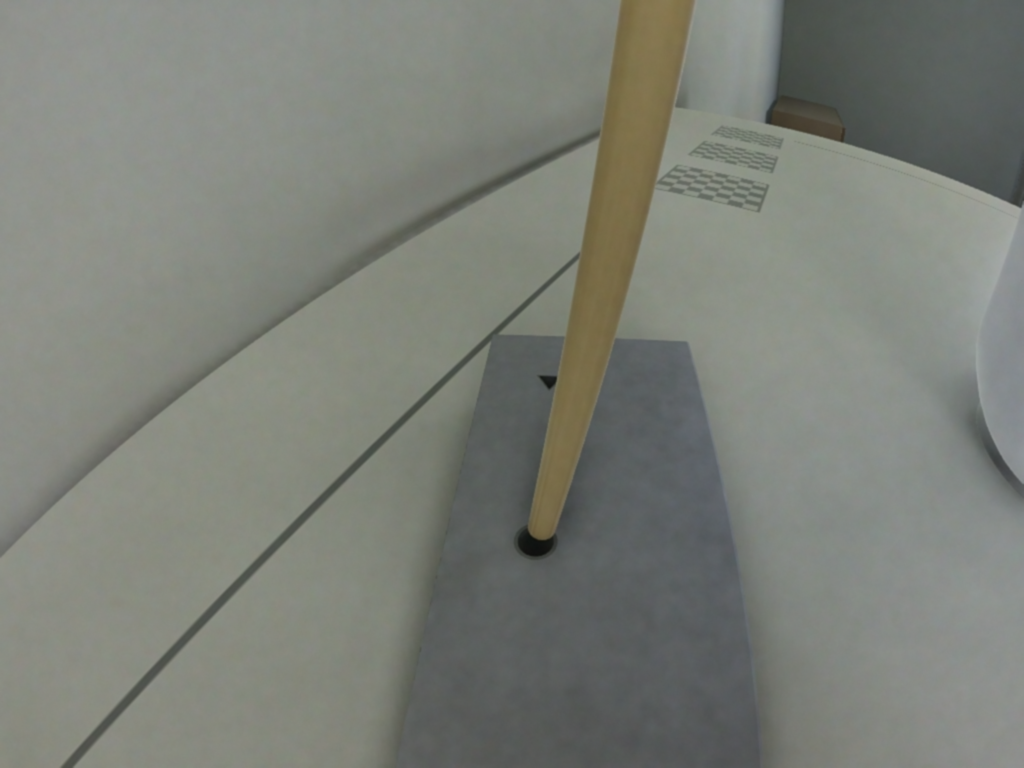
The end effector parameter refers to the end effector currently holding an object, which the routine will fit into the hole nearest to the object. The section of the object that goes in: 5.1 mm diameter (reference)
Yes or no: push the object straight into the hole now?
No. Tilt the object's back end 6 degrees left and 8 degrees farther from the camera, pivoting on its lower end. Move the object 1.0 mm left and 1.2 mm closer to the camera. Then guide it straight in.
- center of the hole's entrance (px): (535, 541)
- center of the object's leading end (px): (541, 529)
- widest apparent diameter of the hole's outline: 36 px
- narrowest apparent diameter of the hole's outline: 30 px
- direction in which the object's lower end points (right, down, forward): [-0.07, 0.66, 0.74]
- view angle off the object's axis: 26 degrees
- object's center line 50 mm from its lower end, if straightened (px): (539, 275)
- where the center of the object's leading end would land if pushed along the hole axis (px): (541, 535)
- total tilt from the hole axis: 10 degrees
